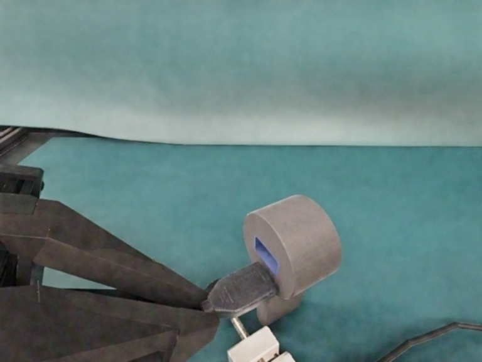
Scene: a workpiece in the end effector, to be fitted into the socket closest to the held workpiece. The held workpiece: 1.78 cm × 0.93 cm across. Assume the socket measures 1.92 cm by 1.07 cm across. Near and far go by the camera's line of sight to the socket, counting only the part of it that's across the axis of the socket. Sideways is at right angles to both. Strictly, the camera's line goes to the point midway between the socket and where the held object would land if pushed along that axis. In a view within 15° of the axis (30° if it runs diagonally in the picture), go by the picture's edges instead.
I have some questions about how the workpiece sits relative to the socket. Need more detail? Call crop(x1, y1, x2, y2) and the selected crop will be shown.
crop(190, 210, 320, 340)
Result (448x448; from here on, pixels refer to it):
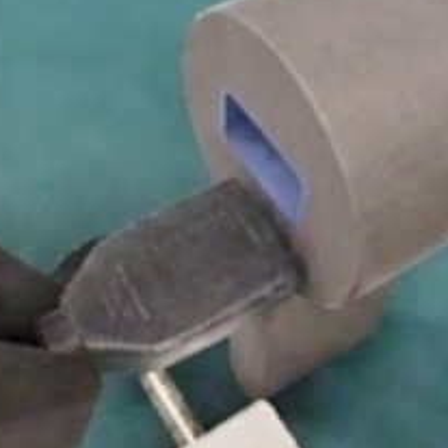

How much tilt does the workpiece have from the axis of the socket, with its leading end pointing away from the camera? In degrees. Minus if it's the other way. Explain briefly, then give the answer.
If it were straight, the workpiece would be seen about 68° from end-on
It's seen about 69° from end-on
Its tail end leans 69 - 68 = 1° farther from the camera, so its leading end points closer to the camera
Answer: -1

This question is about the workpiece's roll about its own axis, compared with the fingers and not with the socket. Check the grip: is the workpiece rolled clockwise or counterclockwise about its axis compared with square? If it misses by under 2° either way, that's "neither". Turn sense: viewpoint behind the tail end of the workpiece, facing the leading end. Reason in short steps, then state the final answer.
Across its leading end, its midline runs from [233, 186] to [299, 287]
Square in the fingers, that would run from [232, 195] to [300, 278]
So it's rolled about 16° clockwise
Answer: Clockwise

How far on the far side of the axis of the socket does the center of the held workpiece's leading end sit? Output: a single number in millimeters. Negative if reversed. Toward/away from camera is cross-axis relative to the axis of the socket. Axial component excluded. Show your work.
Leading end at [265, 235], socket at [260, 157]
Gap along the axis ≈ 2.2 mm
Pushed straight in, it lands at [277, 228]
Its miss has a component of 15.9 px farther from the camera
Scale that way ≈ 2.7 px/mm
Offset = 15.9 / 2.7 = 5.9 mm
Answer: +5.9

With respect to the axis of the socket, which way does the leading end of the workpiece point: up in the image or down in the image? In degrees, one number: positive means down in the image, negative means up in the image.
0

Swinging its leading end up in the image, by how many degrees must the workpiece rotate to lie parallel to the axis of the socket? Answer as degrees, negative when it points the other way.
0

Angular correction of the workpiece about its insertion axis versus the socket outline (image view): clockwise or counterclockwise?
counterclockwise

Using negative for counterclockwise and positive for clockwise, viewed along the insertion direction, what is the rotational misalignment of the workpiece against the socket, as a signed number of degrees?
+9°

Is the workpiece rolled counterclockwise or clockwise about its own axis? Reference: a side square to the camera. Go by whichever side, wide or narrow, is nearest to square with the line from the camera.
Counterclockwise

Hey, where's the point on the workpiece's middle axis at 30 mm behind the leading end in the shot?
[76, 333]

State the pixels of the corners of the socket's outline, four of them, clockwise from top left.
[225, 88], [303, 180], [296, 229], [223, 136]

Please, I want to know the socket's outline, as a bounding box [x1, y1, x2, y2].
[223, 88, 303, 229]

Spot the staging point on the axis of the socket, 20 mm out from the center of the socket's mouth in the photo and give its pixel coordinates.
[137, 216]
